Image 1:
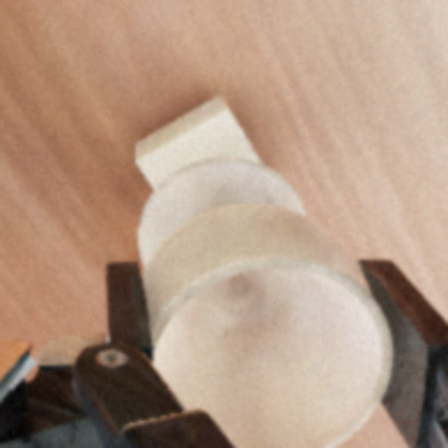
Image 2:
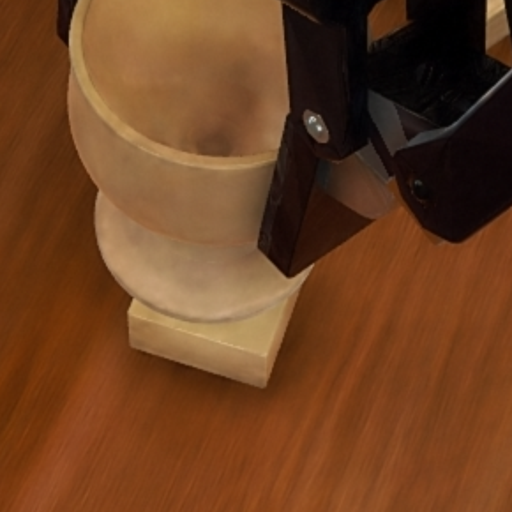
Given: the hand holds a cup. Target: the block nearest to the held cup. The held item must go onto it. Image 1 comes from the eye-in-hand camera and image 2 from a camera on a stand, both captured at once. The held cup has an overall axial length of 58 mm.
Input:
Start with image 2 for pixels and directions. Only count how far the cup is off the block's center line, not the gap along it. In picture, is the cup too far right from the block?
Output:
No

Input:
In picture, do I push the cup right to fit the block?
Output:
Yes

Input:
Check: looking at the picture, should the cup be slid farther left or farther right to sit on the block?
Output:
Farther right

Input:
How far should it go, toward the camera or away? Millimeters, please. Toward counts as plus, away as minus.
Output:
-4 mm

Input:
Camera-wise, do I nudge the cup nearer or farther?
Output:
farther
